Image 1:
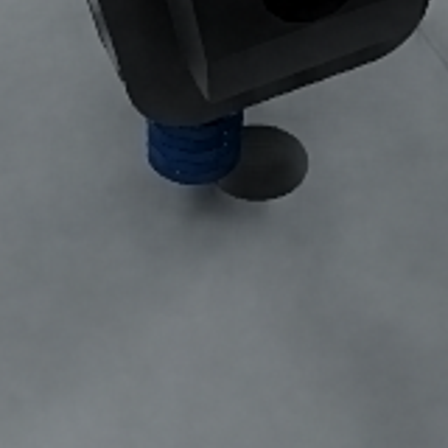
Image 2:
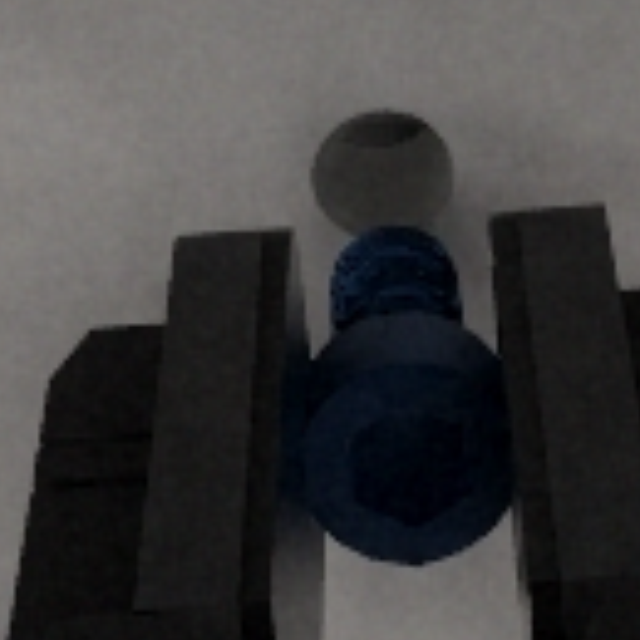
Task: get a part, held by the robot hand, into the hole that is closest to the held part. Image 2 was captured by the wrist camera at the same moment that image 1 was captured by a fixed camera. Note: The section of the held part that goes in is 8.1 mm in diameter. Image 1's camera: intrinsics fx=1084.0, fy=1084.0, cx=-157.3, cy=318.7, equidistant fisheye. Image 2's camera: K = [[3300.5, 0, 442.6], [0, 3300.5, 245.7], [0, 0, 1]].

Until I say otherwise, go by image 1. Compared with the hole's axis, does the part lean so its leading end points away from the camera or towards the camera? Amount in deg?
Towards, 2°
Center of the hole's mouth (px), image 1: (257, 160)
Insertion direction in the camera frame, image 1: [0.30, 0.57, 0.76]
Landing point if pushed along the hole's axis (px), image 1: (196, 179)
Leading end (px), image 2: (394, 281)

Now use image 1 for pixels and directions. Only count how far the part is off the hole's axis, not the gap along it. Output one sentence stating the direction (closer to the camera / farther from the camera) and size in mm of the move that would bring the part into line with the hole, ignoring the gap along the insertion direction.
Move it 2 mm farther from the camera.

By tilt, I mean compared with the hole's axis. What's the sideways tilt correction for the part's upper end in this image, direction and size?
Left, 5°

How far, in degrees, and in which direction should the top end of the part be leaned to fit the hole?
5° to the left
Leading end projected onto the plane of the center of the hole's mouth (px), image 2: (392, 257)

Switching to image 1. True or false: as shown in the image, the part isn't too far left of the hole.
False
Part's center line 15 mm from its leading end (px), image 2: (402, 374)
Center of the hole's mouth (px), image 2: (383, 177)
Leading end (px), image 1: (194, 152)
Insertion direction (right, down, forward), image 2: [-0.05, -0.44, 0.90]
